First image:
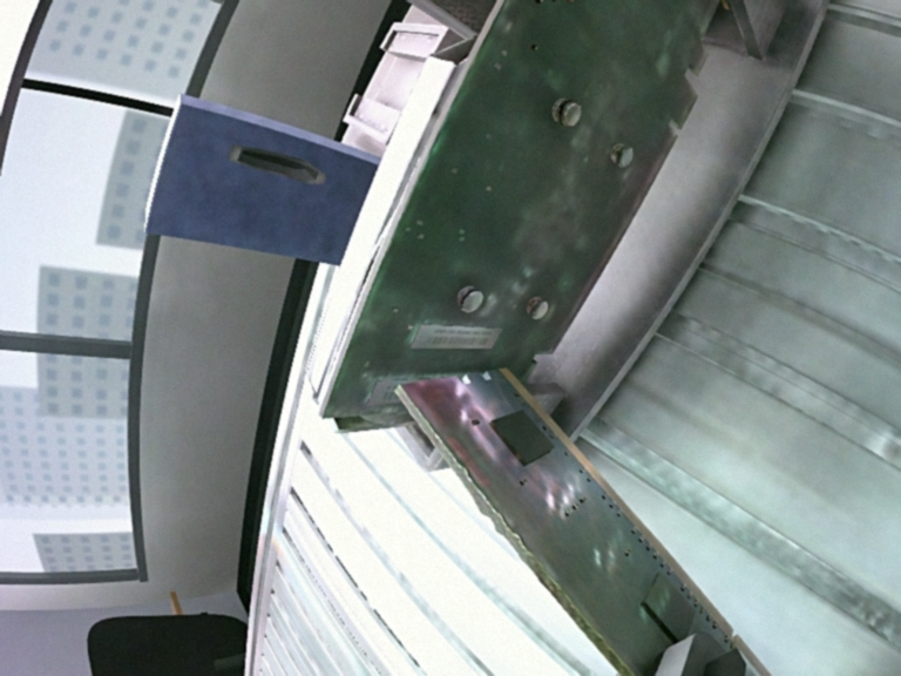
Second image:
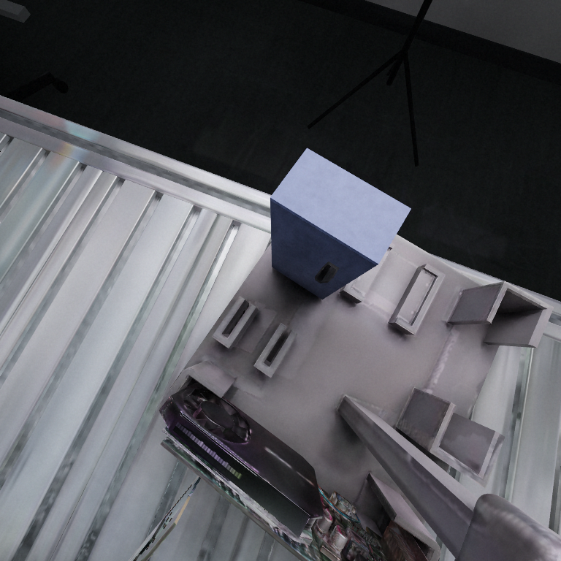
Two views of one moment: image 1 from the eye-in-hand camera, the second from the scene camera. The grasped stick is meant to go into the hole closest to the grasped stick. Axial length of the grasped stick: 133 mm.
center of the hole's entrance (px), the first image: [280, 164]
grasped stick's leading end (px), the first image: [459, 377]
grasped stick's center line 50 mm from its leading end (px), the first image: [648, 602]
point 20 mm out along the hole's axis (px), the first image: [292, 179]
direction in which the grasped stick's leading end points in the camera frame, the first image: [-0.58, -0.69, 0.44]
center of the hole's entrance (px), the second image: [325, 275]
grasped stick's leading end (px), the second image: [191, 493]
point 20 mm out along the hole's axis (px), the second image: [307, 303]
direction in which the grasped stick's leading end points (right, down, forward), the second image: [0.64, -0.77, 0.02]
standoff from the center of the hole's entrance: 130.1 mm
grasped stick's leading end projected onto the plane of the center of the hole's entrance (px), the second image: [328, 275]
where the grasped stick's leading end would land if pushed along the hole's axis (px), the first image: [277, 159]
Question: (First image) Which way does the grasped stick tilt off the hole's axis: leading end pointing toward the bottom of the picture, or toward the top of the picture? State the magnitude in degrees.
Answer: up, 10 deg
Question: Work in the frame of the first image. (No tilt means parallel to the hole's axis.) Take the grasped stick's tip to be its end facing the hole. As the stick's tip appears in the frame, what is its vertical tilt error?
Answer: Tip tilted up
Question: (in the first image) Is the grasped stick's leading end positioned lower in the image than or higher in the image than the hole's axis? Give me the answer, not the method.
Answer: higher
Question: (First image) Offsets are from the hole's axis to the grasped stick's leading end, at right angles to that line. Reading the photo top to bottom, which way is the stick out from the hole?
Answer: Toward the top
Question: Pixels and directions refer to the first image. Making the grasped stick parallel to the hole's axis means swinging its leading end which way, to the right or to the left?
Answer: right
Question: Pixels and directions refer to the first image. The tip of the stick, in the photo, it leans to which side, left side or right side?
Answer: left
